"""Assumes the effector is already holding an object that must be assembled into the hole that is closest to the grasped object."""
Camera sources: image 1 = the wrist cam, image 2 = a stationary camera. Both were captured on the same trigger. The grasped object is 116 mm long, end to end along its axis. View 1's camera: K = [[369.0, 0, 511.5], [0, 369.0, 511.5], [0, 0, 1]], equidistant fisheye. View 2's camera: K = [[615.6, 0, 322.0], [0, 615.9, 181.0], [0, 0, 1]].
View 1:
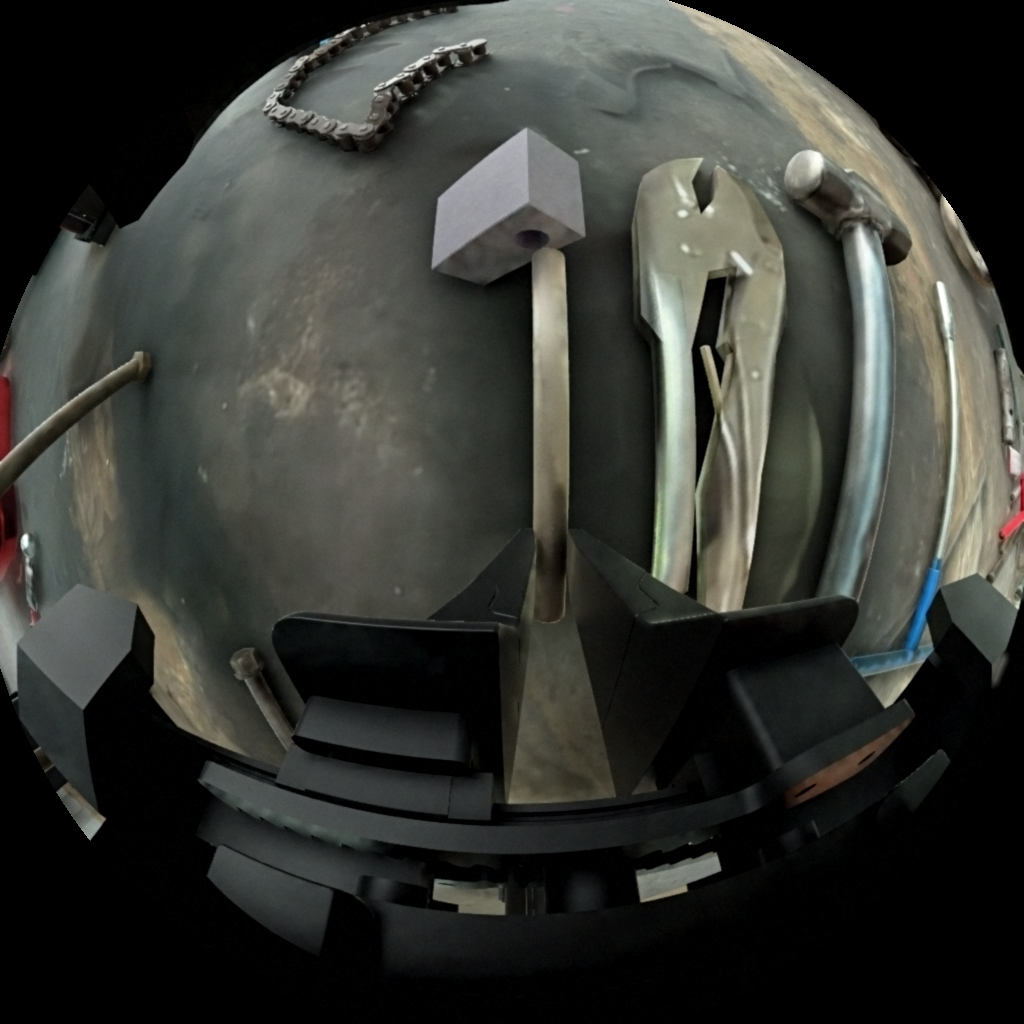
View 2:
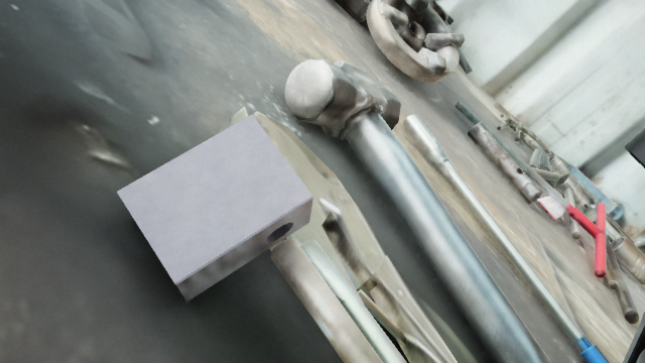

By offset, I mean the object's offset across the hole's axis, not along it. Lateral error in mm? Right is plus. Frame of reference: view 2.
-2.0 mm
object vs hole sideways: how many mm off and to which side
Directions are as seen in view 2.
2.0 mm, left
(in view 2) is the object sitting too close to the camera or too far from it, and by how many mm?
too far from the camera, 7.5 mm
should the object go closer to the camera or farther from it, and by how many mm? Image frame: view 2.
closer to the camera, 7.5 mm
